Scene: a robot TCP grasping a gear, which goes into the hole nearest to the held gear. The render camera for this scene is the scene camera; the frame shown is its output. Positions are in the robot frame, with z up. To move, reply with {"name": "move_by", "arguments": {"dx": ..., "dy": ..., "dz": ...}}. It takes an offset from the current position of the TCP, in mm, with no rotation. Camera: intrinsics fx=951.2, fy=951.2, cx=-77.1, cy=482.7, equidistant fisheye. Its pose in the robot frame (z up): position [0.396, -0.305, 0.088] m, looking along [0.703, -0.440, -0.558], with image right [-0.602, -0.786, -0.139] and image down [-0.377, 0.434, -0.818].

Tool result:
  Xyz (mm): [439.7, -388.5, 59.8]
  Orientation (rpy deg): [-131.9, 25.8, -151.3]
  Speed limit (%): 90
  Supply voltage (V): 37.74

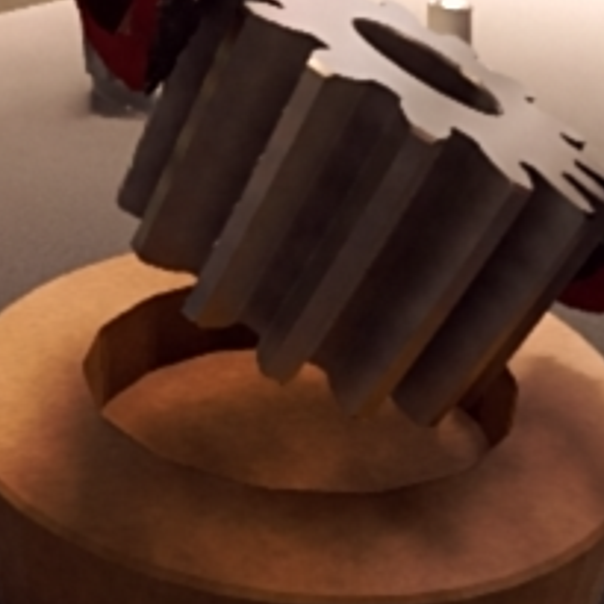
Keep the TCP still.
{"name": "move_by", "arguments": {"dx": 0.0, "dy": 0.0, "dz": 0.0}}
